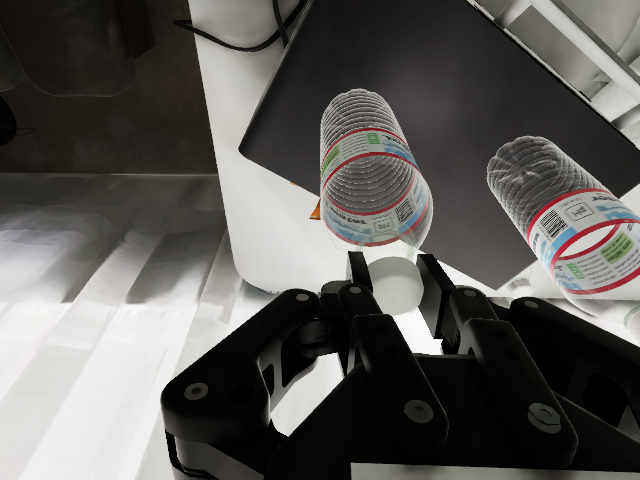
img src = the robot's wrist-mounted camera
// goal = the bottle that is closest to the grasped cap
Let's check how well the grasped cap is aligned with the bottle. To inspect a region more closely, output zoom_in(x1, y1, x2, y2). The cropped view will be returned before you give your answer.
zoom_in(300, 200, 420, 320)
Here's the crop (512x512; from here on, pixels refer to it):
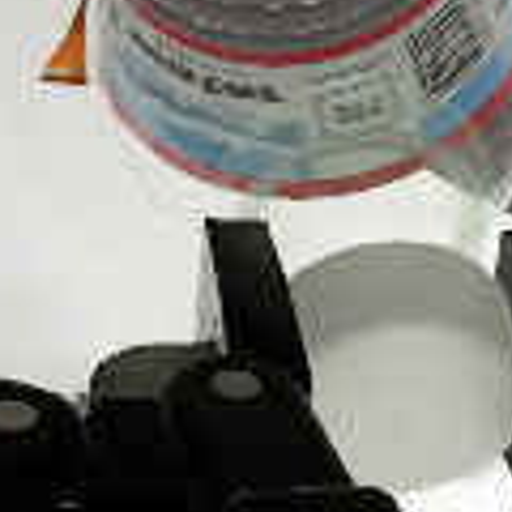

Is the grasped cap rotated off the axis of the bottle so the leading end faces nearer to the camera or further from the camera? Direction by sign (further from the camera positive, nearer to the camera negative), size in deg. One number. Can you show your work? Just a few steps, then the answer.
Leading end at (382, 337)
10 mm back along its center line: (396, 405)
If it were straight, that would be at (396, 406)
The difference has a component of 0.5 px nearer to the camera
At about 6.67 px/mm, that's 0.5 / 6.67 = 0.1 mm
Its tail end leans asin(0.1 / 10) = 1° that way, so its leading end points further from the camera
Answer: 1

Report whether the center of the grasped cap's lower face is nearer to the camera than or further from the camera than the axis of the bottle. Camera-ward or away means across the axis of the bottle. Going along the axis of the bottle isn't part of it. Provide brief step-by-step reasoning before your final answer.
Leading end at (382, 337), bottle at (361, 234)
Gap along the axis ≈ 13.3 mm
Pushed straight on, it lands at (366, 256)
Its miss has a component of 22.8 px further from the camera
Scale that way ≈ 6.57 px/mm
Offset = 22.8 / 6.57 = 3.5 mm
Answer: Further

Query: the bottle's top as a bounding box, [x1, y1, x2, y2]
[235, 134, 488, 324]

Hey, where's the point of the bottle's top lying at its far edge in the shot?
(379, 322)

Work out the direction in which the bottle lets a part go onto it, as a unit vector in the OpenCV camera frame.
[0.01, -0.62, 0.79]

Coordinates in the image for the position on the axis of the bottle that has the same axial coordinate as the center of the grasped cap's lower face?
(377, 315)

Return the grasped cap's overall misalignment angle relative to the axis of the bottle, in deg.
0°
